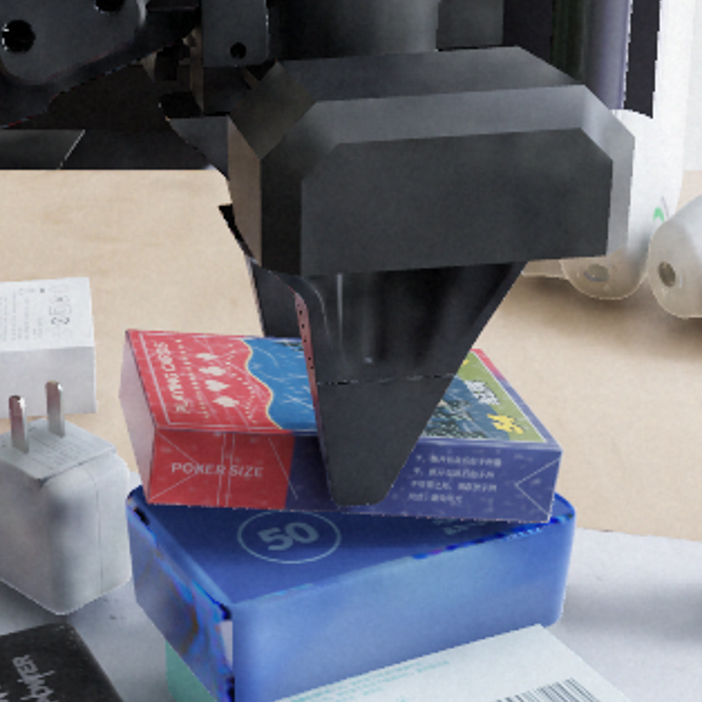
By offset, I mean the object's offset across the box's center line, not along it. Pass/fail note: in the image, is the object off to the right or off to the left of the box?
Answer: Off to the left

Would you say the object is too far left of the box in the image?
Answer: Yes

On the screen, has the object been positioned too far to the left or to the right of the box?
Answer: It has been positioned too far to the left.

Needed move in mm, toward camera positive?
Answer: 5.1 mm

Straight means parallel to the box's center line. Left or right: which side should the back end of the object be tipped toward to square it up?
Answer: Left

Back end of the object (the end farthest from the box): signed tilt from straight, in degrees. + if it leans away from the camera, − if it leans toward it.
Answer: 5°

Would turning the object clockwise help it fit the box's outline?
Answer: No.

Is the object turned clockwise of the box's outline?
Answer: Yes.
